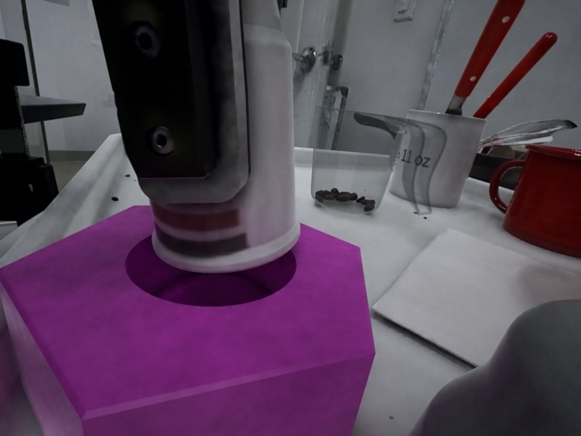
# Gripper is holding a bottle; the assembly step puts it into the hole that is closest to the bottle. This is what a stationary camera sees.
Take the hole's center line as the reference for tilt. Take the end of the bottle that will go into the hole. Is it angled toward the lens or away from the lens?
Away from the lens
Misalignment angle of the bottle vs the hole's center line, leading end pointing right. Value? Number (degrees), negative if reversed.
8.5
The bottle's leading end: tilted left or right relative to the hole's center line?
right
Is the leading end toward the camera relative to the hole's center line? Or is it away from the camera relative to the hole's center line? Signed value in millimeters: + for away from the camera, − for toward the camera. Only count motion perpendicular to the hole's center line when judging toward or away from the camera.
4.5
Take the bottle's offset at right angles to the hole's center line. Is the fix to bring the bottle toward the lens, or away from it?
Toward the lens, 4.5 mm.
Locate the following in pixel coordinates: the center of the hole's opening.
(216, 255)
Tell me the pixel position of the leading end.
(229, 233)
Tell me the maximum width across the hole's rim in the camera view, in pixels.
171
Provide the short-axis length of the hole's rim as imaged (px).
83
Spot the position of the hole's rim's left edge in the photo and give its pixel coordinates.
(129, 252)
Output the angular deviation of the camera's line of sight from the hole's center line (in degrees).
61.3
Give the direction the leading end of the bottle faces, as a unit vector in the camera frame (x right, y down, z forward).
[0.01, 0.91, 0.42]
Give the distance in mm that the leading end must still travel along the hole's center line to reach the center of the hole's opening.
5.3 mm
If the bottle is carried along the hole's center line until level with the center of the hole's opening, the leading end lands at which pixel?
(228, 248)
